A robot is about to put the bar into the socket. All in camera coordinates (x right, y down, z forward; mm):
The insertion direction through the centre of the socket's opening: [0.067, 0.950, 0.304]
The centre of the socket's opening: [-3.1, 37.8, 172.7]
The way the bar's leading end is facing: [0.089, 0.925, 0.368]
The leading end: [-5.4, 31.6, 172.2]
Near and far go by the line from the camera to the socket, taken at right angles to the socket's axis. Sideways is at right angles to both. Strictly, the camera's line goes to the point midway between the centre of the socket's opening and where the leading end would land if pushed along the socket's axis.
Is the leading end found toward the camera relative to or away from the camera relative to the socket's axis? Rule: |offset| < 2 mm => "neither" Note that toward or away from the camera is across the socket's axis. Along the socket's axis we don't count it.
neither
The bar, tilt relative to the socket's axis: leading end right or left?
Right
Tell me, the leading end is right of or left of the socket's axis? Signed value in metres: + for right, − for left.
-0.002
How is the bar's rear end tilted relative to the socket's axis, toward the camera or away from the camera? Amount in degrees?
Toward, 4 deg
